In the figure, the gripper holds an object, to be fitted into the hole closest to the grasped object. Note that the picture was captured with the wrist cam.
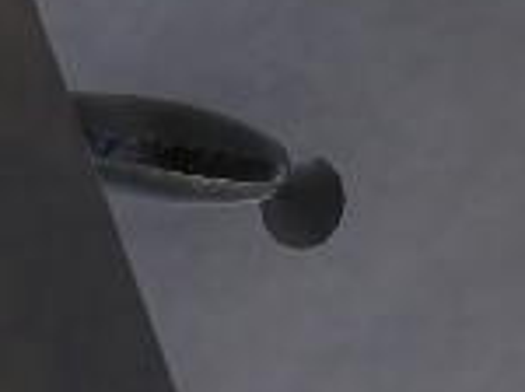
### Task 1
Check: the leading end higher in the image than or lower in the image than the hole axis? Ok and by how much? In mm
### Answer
Higher, 2 mm
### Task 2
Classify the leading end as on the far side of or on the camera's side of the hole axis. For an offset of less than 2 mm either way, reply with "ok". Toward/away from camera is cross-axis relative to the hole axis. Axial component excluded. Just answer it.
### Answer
Camera's side
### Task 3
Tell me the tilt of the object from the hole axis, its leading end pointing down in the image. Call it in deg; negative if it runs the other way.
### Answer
-1
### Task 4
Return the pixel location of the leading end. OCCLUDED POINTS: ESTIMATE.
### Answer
[261, 167]
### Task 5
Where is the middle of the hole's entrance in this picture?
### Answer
[301, 201]
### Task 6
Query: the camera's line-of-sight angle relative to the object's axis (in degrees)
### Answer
30°
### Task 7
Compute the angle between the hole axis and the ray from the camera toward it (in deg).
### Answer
29°
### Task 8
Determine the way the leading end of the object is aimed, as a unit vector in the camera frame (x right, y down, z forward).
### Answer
[0.49, 0.11, 0.86]
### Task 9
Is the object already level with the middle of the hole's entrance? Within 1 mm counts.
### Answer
No
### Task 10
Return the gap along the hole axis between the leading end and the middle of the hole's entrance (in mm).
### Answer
13 mm
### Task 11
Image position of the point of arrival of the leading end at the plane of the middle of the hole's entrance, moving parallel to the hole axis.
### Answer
[338, 184]
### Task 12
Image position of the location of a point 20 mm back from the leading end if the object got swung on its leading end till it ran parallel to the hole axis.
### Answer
[110, 135]
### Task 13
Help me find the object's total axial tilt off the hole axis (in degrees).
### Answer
1°
